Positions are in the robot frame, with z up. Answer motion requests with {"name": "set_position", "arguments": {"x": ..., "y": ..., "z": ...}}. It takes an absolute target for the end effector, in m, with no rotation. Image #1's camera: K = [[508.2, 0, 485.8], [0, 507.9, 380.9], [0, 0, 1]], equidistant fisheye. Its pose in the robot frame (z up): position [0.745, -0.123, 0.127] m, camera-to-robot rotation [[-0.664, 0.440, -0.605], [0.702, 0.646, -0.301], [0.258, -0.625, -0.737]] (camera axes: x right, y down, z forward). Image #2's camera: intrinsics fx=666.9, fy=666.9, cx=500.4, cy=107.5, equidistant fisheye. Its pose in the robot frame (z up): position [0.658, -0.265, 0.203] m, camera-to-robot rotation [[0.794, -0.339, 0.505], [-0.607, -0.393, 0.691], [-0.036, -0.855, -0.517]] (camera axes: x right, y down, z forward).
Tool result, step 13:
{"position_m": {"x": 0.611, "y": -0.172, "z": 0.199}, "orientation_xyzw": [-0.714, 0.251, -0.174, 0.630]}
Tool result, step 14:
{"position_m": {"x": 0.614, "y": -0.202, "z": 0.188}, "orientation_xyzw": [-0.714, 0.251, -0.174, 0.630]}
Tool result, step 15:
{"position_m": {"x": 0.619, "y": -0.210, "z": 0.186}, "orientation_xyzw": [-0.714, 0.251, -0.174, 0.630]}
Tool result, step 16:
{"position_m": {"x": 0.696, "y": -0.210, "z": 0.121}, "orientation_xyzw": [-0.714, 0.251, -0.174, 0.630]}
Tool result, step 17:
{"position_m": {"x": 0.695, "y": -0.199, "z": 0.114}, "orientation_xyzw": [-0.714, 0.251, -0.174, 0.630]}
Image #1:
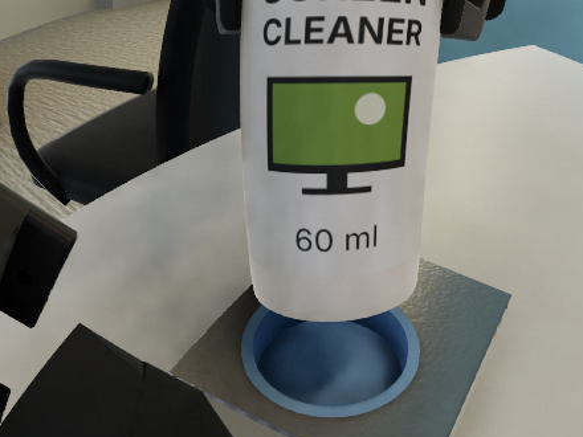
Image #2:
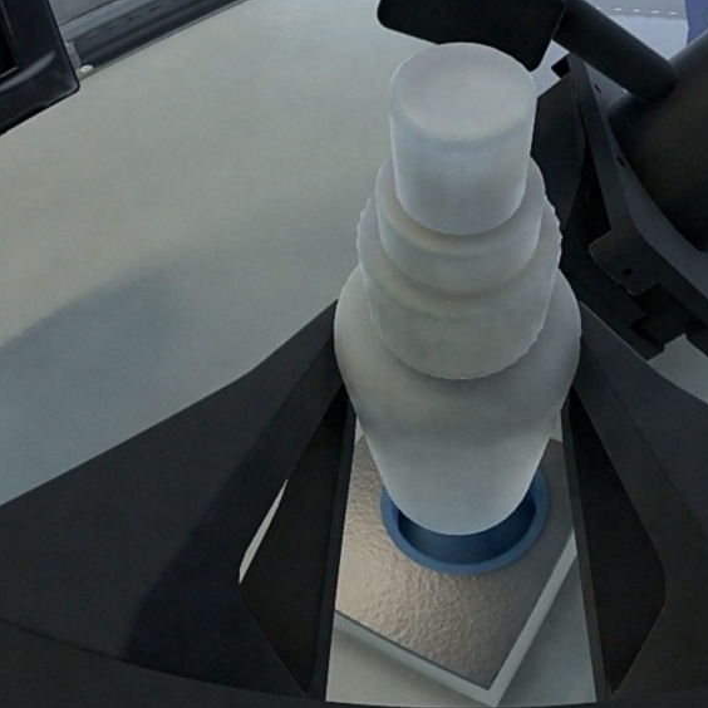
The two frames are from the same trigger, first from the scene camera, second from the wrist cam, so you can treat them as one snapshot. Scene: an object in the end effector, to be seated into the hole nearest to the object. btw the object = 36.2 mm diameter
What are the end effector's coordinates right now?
{"x": 0.695, "y": -0.199, "z": 0.114}
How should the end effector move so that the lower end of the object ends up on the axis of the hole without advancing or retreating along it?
{"name": "set_position", "arguments": {"x": 0.695, "y": -0.199, "z": 0.114}}
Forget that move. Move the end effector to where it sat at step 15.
{"name": "set_position", "arguments": {"x": 0.619, "y": -0.210, "z": 0.186}}
